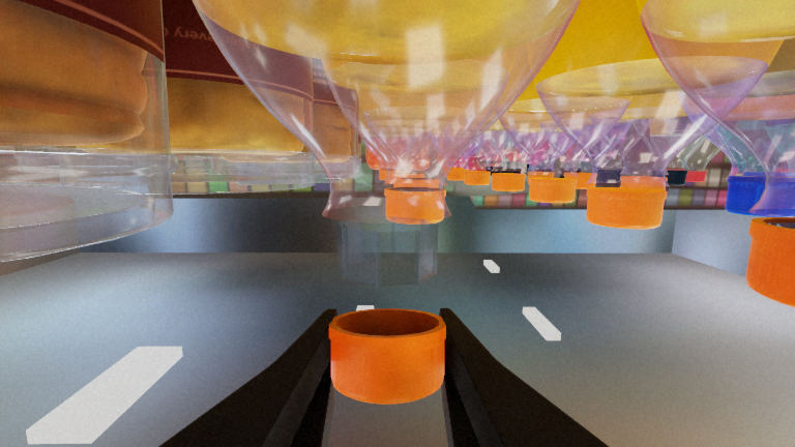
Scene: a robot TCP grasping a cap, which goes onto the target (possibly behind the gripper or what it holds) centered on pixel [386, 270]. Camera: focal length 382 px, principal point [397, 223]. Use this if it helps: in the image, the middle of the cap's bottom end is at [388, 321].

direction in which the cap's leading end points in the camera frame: [0.00, -1.00, 0.01]
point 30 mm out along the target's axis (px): [386, 375]

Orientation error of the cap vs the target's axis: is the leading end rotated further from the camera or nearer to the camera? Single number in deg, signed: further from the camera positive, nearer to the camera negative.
10

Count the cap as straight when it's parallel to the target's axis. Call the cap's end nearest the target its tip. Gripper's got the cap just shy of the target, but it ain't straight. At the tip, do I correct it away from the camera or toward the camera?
Toward
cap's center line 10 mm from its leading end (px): [387, 358]
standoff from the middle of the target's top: 14.0 mm
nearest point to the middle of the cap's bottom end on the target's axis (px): [386, 321]
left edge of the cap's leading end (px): [329, 321]

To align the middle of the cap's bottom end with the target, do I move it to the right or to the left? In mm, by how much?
0.4 mm left
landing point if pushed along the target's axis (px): [388, 270]
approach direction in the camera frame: [0.01, -0.99, -0.16]
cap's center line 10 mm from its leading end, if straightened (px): [387, 355]

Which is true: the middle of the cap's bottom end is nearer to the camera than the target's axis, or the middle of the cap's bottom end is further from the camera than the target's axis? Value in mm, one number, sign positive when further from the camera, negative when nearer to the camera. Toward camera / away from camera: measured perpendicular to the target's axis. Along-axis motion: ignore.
-0.1
